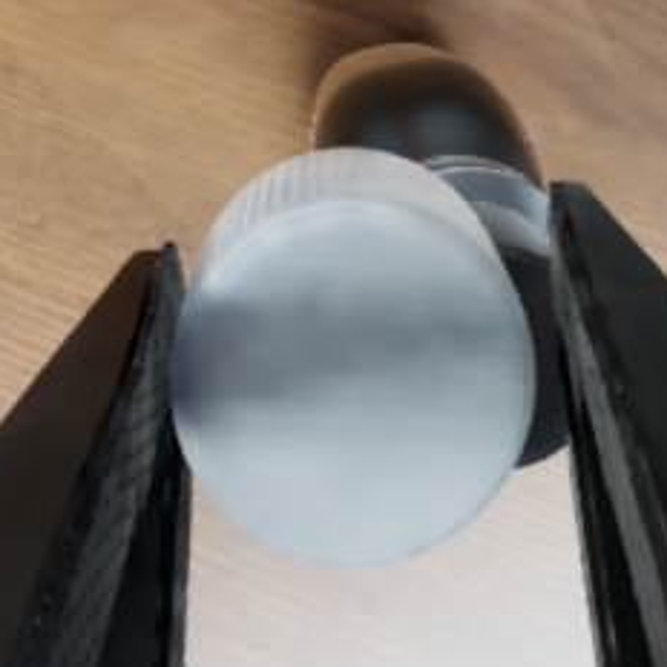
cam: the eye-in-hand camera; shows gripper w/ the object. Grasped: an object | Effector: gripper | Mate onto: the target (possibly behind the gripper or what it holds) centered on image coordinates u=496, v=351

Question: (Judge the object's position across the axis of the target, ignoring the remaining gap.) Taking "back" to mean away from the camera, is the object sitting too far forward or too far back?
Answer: too far forward
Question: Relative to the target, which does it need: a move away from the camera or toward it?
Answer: away
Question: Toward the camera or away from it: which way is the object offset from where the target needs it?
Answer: Toward
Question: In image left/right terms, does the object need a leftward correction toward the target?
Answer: No
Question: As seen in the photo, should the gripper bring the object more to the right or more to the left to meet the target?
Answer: It should bring it more to the right.
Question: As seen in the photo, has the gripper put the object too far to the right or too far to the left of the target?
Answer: It has put it too far to the left.
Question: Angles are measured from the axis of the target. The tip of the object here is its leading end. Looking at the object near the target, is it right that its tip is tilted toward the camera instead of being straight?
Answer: Yes
